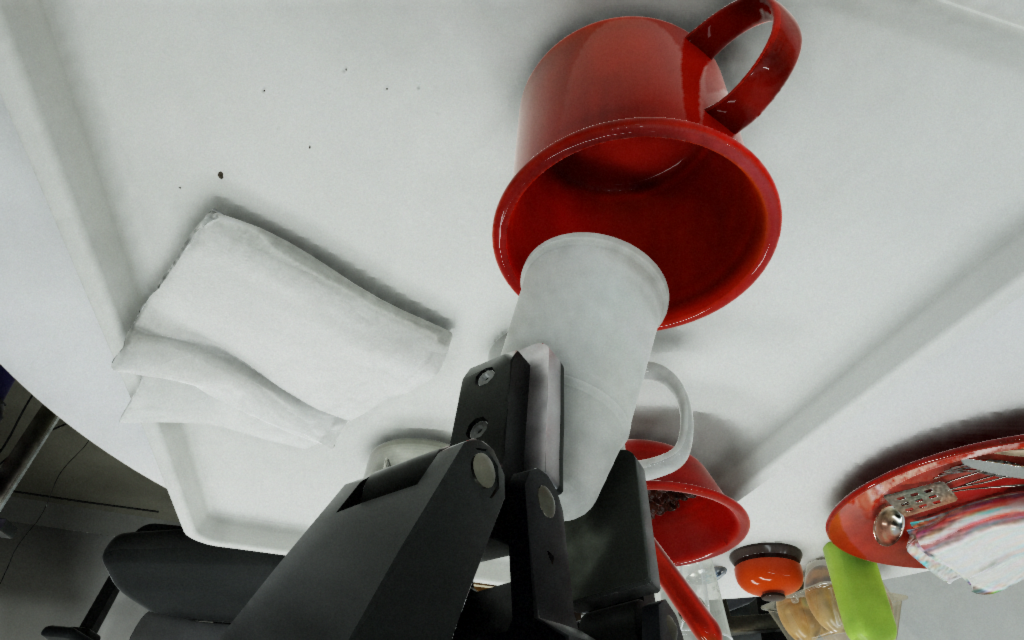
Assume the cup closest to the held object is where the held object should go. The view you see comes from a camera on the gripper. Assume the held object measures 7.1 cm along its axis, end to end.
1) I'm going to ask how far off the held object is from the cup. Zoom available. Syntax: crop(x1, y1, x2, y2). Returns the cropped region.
crop(270, 0, 880, 610)
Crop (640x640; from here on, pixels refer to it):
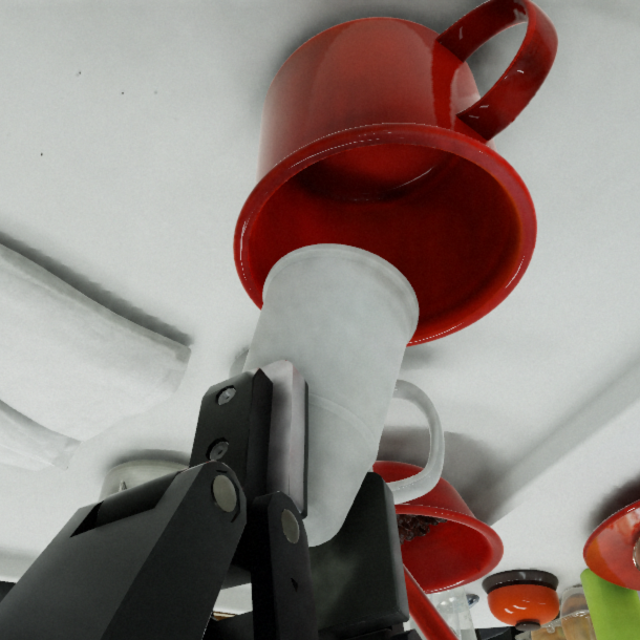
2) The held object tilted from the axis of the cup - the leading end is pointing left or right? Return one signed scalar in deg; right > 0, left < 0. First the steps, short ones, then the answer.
Leading end at (339, 304)
30 mm back along its center line: (316, 382)
If it were straight, that would be at (343, 388)
The difference has a component of 25.5 px left
At about 3.83 px/mm, that's 25.5 / 3.83 = 6.7 mm
Its back end leans asin(6.7 / 30) = 13° that way, so its leading end points right
=> 13
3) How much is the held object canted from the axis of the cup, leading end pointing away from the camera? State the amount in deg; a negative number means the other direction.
4
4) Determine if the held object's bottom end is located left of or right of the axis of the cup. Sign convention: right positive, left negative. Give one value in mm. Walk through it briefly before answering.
Leading end at (339, 304), cup at (379, 261)
Gap along the axis ≈ 18.6 mm
Pushed straight in, it lands at (337, 261)
Its miss has a component of 41.9 px left
Scale that way ≈ 3.27 px/mm
Offset = 41.9 / 3.27 = 12.8 mm
=> -12.8
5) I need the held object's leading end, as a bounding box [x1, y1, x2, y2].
[264, 242, 419, 357]
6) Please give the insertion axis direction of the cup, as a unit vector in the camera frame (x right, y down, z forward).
[0.06, -0.76, 0.64]
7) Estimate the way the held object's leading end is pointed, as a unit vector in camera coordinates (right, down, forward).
[0.29, -0.71, 0.64]
